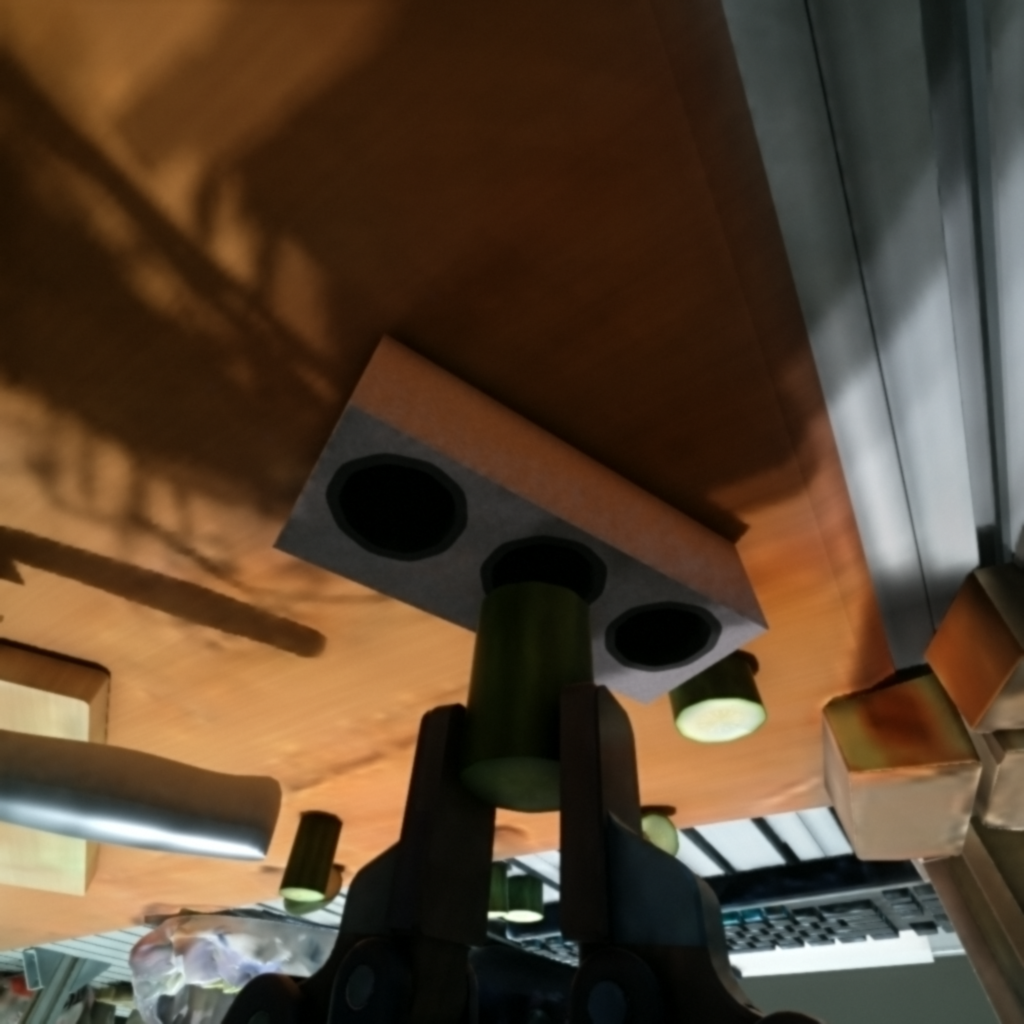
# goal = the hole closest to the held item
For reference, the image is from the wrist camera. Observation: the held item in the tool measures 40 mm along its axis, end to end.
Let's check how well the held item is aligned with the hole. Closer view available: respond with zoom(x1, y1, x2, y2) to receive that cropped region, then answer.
zoom(350, 500, 720, 870)
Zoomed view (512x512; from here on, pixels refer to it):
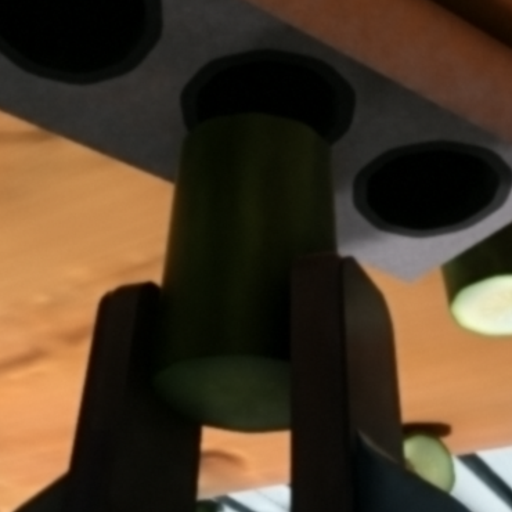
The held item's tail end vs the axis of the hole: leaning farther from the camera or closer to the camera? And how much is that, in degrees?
Farther, 2 degrees
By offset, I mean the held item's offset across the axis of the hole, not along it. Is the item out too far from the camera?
No
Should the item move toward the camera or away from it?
away
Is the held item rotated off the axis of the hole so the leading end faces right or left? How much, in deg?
Right, 2 degrees
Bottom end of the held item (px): (255, 161)
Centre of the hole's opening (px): (267, 112)
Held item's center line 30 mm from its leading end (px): (249, 327)
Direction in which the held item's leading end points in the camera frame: [0.06, -0.67, 0.74]
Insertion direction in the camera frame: [0.03, -0.65, 0.76]
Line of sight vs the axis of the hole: 48 degrees
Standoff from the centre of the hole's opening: 1.4 cm
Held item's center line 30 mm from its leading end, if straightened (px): (255, 324)
